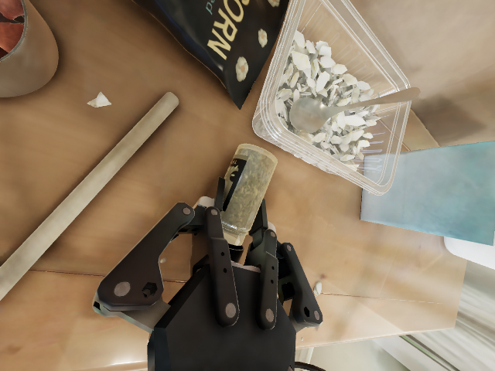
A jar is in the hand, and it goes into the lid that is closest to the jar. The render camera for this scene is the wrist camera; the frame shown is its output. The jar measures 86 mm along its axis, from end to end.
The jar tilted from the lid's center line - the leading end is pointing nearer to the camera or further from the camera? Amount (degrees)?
1 deg further
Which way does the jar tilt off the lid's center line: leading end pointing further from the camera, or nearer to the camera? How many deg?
1 deg further
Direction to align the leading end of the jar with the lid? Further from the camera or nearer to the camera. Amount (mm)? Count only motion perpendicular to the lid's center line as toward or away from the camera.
Unclear from this view: probably between 15 mm nearer and 3 mm further. I'd look again from closer, or from another side.
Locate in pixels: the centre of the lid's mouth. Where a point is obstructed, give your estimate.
(221, 239)
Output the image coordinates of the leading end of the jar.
(223, 236)
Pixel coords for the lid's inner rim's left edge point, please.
(199, 230)
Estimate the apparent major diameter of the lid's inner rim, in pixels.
47
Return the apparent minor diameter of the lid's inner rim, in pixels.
10
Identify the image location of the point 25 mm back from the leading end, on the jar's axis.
(233, 211)
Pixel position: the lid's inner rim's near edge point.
(219, 244)
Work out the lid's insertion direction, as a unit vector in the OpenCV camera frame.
[-0.37, 0.92, -0.14]
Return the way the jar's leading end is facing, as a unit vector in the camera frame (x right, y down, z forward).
[-0.38, 0.92, -0.12]
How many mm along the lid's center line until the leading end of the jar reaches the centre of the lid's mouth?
3 mm
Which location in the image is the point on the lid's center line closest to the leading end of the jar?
(222, 236)
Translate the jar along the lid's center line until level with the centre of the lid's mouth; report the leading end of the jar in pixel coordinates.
(222, 238)
